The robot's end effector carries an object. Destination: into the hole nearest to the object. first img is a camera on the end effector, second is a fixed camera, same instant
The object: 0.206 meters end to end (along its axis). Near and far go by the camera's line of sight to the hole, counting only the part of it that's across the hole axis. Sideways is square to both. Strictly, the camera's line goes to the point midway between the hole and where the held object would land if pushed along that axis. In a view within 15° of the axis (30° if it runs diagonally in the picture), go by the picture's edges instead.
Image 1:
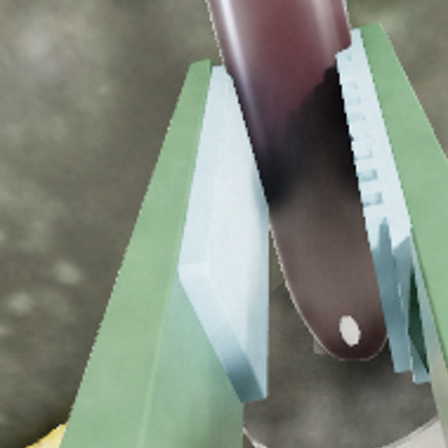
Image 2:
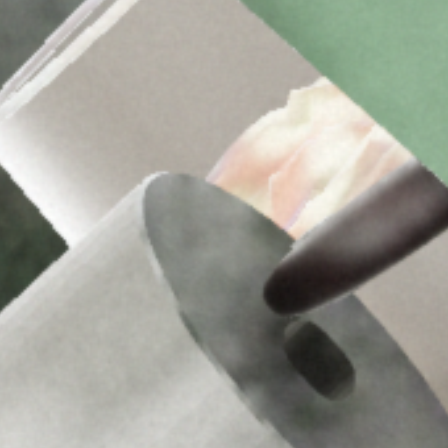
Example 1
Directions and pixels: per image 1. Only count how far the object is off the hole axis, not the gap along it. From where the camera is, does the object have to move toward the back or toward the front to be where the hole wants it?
back
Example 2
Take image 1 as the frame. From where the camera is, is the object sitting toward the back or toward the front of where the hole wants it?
front
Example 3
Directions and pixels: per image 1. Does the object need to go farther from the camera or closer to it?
Farther from the camera, by 9 mm.
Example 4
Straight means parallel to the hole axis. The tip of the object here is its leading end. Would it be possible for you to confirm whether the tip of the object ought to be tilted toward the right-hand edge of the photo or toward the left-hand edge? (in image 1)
It ought to be tilted toward the right-hand edge.
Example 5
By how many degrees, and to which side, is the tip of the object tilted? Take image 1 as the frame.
15° to the left
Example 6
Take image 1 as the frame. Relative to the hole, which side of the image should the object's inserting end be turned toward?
Right
